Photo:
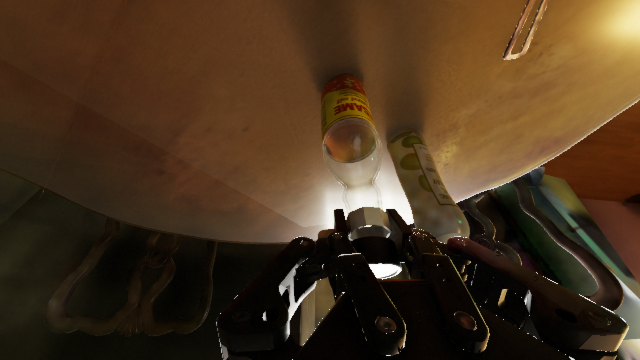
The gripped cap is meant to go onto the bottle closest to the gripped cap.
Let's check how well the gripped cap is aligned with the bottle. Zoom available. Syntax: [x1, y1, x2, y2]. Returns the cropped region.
[320, 190, 420, 290]
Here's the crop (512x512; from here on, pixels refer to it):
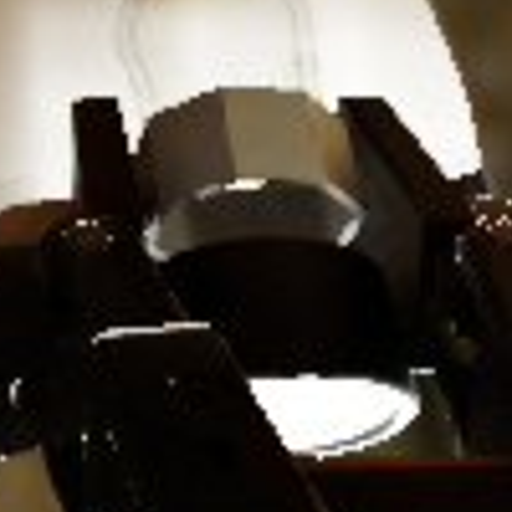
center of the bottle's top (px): [253, 230]
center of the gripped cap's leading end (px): [249, 291]
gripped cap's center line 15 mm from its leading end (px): [269, 407]
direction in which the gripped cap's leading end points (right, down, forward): [-0.02, -0.76, 0.65]
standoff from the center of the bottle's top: 6.7 mm
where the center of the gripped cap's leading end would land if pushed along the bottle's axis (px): [241, 244]
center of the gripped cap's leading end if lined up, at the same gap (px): [261, 278]

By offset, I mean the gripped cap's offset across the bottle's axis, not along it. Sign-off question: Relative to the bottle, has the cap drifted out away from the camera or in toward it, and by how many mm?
Out away from the camera, 3.7 mm

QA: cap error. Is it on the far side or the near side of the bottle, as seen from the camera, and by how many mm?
Far side, 3.7 mm
